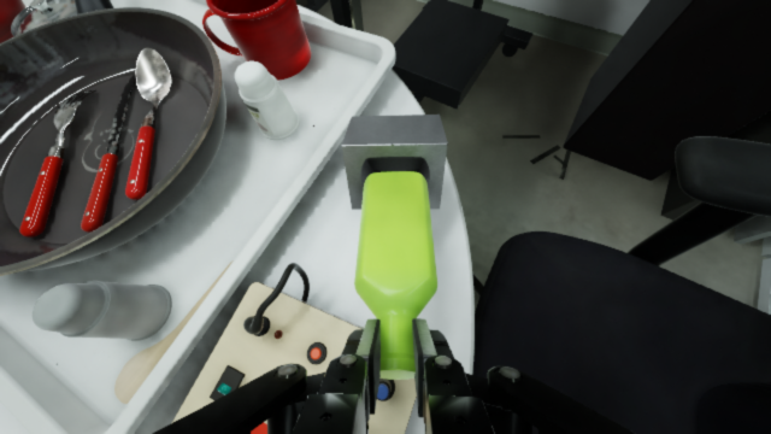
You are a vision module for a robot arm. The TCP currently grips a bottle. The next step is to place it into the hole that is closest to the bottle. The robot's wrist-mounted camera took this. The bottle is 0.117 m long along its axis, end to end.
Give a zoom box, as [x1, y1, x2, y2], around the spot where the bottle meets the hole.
[200, 84, 550, 434]
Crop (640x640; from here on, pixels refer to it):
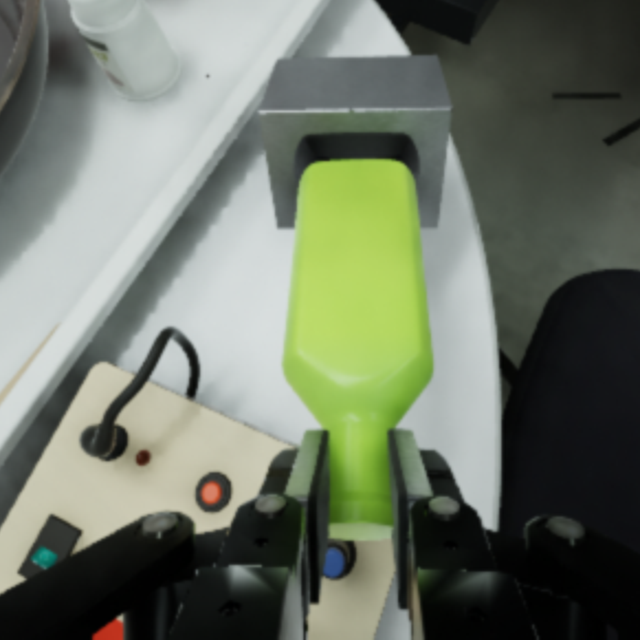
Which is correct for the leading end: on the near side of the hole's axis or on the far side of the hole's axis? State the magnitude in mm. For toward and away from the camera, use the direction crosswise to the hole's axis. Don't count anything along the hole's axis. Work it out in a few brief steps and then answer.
Leading end at (357, 188), hole at (356, 170)
Gap along the axis ≈ 4.1 mm
Pushed straight in, it lands at (357, 182)
Its miss has a component of 11.6 px to the far side
Scale that way ≈ 2.15 px/mm
Offset = 11.6 / 2.15 = 5.4 mm
Answer: 5.4 mm to the far side
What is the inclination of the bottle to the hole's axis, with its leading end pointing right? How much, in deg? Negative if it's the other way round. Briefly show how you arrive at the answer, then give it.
Leading end at (357, 188)
50 mm back along its center line: (357, 295)
If it were straight, that would be at (354, 281)
The difference has a component of 3.2 px right
At about 3.14 px/mm, that's 3.2 / 3.14 = 1.0 mm
Its rear end leans asin(1.0 / 50) = 1° that way, so its leading end points left
Answer: -1
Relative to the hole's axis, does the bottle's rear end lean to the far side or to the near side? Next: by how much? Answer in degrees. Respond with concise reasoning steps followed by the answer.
Leading end at (357, 188)
50 mm back along its center line: (357, 295)
If it were straight, that would be at (354, 281)
The difference has a component of 15.4 px to the far side
At about 2.17 px/mm, that's 15.4 / 2.17 = 7.1 mm
Its rear end leans asin(7.1 / 50) = 8° that way, so its leading end points to the near side
Answer: 8° to the far side
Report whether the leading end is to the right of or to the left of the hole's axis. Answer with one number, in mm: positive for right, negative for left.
0.5
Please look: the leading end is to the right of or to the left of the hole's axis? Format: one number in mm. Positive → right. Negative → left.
0.5
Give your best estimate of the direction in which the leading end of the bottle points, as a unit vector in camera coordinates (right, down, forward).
[0.02, -0.76, 0.65]
